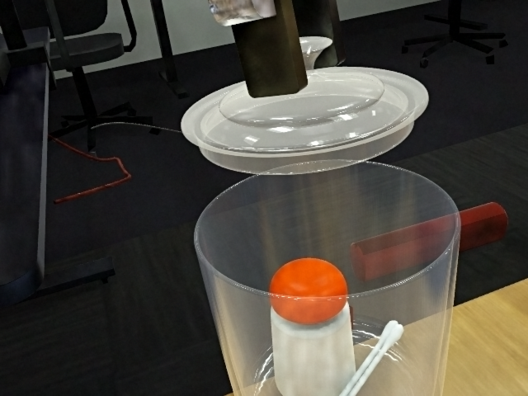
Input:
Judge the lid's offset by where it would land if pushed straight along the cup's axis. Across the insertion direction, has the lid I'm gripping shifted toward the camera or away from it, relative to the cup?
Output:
It has shifted away from the camera.
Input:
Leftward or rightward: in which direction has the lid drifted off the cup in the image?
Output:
Leftward
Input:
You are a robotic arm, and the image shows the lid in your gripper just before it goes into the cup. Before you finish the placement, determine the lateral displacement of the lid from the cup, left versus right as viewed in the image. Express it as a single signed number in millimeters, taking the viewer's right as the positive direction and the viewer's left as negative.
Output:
-4.0 mm
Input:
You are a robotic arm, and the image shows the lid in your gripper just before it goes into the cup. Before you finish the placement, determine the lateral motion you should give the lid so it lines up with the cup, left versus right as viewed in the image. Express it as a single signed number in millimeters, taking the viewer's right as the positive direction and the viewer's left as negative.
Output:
+4.0 mm
